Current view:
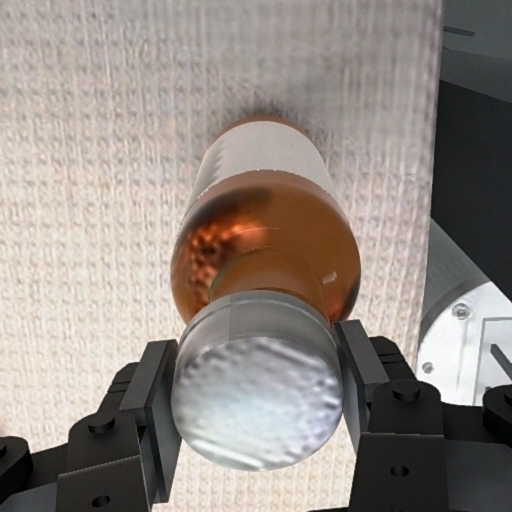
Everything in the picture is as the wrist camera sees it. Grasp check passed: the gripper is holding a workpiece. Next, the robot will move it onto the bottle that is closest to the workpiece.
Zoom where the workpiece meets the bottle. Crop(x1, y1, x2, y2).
crop(130, 180, 370, 420)
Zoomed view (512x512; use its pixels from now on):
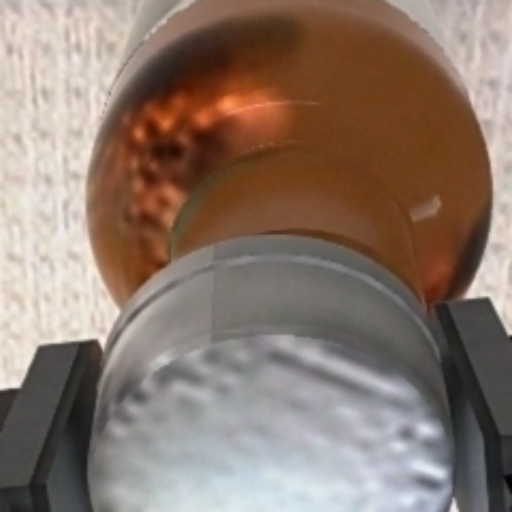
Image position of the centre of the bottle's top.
x=294, y=354
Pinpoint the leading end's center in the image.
x=271, y=383
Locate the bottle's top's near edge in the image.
x=285, y=228
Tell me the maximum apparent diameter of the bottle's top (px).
277 px
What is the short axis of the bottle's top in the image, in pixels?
240 px
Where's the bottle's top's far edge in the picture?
x=303, y=470
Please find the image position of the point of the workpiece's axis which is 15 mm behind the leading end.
x=276, y=464
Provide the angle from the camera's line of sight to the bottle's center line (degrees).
30 deg
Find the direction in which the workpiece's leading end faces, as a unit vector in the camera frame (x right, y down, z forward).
[-0.03, -0.43, 0.90]
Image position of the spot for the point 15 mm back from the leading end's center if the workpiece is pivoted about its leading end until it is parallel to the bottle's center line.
x=276, y=456
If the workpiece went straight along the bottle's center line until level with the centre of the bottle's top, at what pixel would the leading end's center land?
x=270, y=357
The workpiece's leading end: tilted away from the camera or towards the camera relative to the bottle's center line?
towards
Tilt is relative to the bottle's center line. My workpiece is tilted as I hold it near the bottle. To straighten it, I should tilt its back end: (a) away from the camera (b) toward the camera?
b
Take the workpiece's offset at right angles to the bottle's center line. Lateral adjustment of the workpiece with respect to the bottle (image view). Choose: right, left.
Right
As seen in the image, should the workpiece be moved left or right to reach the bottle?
Right
